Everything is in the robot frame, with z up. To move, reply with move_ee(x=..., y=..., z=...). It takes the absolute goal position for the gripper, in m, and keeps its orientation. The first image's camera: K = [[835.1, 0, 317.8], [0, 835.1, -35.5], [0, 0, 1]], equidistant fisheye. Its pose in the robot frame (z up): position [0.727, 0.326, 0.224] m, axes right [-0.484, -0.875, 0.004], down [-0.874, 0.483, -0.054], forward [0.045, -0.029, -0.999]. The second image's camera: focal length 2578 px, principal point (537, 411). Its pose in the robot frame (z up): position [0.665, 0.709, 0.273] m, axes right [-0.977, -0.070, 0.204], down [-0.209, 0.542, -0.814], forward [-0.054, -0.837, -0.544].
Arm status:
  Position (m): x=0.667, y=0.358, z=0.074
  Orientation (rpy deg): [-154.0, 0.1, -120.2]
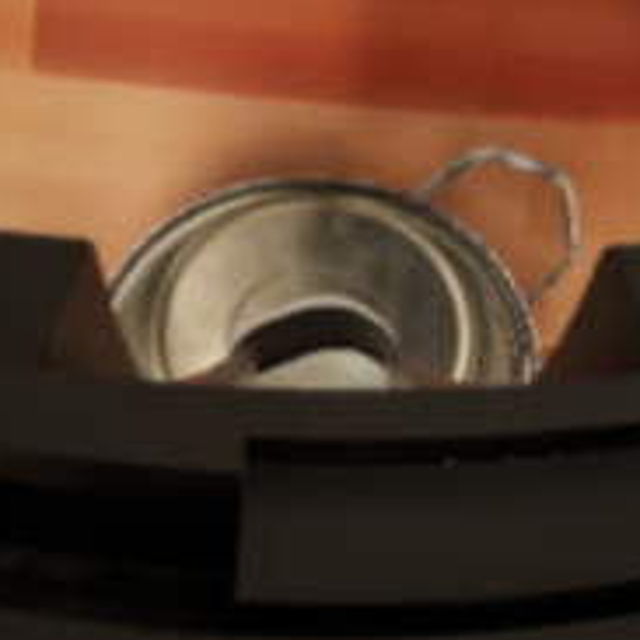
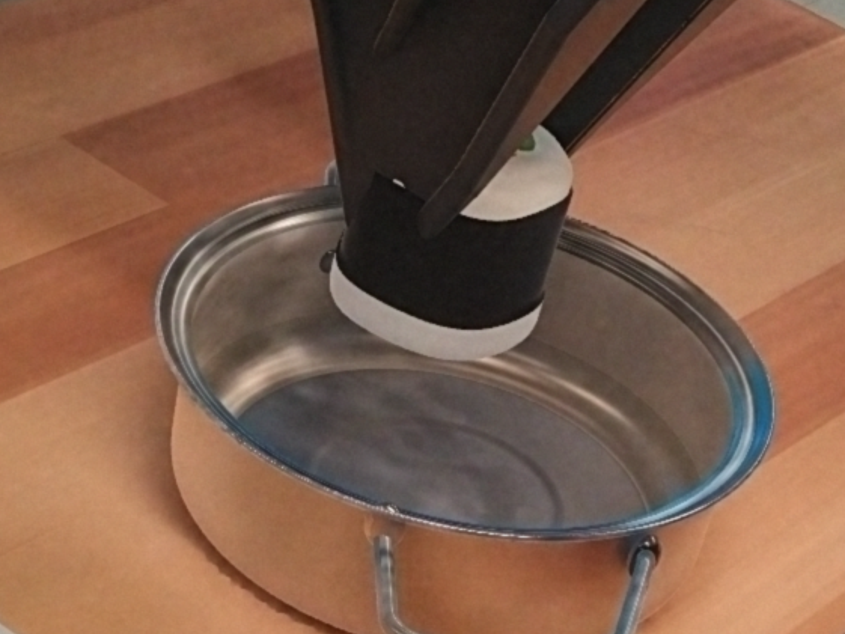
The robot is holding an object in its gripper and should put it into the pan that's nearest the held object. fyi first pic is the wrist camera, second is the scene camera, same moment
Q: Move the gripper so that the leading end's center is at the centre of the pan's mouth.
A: move_ee(x=0.660, y=0.363, z=0.071)
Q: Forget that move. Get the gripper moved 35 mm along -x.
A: move_ee(x=0.632, y=0.358, z=0.074)
